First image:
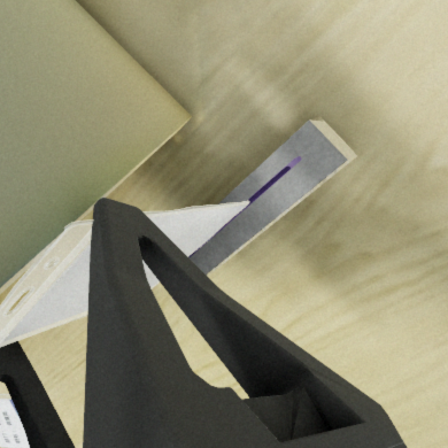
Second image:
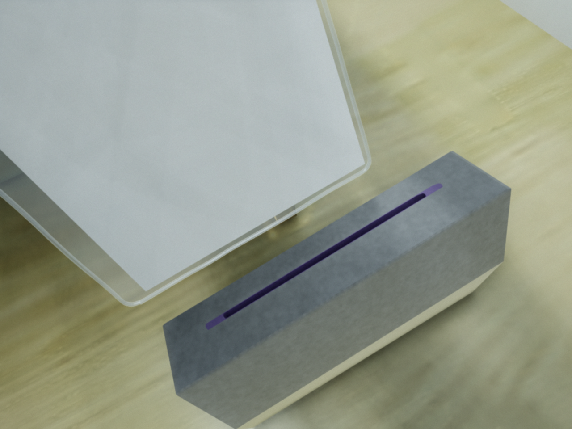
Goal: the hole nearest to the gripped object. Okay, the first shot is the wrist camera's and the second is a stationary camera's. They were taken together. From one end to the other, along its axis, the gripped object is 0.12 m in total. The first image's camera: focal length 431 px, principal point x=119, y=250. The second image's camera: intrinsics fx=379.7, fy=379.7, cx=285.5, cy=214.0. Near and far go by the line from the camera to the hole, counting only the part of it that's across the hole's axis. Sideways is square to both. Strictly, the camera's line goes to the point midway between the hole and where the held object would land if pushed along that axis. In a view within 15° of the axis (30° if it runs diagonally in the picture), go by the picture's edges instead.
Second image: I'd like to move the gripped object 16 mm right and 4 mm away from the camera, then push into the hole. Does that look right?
No. Swing the gripped object's back end 6° towards the camera, pivoting on its leading end. Then make that move, and slide it straight in.
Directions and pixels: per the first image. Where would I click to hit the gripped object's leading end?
x=195, y=250
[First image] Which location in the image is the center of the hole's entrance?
x=232, y=217
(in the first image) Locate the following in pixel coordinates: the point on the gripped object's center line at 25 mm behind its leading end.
x=170, y=257
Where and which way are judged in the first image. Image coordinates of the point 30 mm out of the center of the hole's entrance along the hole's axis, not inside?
x=210, y=227
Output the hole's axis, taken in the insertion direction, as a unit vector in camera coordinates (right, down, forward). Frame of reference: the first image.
[0.55, -0.22, 0.80]
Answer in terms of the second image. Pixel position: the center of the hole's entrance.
x=325, y=254
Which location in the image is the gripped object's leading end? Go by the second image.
x=255, y=237
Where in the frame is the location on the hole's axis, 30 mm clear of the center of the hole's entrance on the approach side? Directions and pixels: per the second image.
x=296, y=190
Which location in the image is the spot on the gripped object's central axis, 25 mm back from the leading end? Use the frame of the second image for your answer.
x=209, y=165
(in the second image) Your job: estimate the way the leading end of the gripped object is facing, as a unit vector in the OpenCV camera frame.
[0.37, 0.70, 0.62]
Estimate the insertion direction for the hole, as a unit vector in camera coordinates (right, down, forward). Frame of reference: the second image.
[0.34, 0.64, 0.69]
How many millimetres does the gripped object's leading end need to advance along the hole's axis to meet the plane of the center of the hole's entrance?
26 mm
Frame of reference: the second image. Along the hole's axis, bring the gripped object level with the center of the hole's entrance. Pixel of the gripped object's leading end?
x=287, y=286
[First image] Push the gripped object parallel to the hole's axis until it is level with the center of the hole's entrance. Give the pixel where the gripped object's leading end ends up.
x=214, y=239
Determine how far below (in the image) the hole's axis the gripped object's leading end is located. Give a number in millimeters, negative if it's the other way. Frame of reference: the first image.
7
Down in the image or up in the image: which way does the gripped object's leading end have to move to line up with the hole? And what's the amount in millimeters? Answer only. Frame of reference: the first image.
Up, 7 mm
